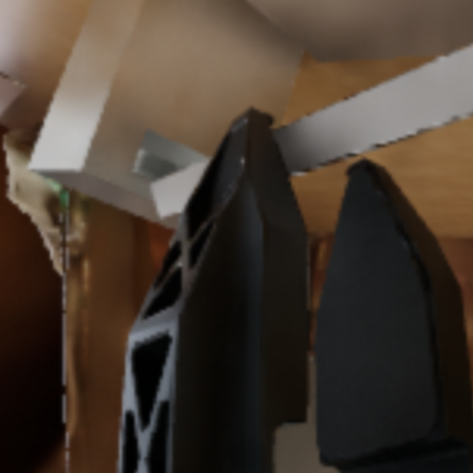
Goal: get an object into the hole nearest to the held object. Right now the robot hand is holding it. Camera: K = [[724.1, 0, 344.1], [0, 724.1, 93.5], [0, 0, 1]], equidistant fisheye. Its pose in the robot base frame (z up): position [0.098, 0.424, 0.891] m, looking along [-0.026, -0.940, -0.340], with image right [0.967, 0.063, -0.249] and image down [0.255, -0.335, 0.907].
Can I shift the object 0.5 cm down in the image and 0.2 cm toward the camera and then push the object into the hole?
Not yet. That move goes the wrong way. Swing the object's back end 11.2 degrees down in the image and 2.9 degrees away from the camera, pivoting on its leading end. Roll it 33.4 degrees clockwise, as seen from its back end. Move the object 0.5 cm up in the image and 0.2 cm toward the camera. Then push it straight in.

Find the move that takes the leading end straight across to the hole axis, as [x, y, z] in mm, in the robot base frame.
[-2.7, 2.3, -4.2]

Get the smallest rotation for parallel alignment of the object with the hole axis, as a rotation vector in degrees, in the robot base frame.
[7, -6, -6]

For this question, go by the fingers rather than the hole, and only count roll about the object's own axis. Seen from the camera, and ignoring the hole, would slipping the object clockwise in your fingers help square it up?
Yes

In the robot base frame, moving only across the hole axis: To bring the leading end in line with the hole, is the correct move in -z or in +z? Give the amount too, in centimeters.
0.4 cm -z

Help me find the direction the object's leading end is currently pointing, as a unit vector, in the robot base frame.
[-0.56, -0.81, 0.17]

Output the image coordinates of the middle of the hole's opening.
(180, 167)

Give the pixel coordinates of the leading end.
(191, 190)

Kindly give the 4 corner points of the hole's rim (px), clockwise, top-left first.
(146, 127), (225, 165), (213, 205), (132, 170)

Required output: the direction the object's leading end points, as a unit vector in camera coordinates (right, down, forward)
[-0.63, 0.28, 0.72]

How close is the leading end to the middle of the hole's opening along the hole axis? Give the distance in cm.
0.2 cm

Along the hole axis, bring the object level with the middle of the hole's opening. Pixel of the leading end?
(187, 190)

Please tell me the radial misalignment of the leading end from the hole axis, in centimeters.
0.5
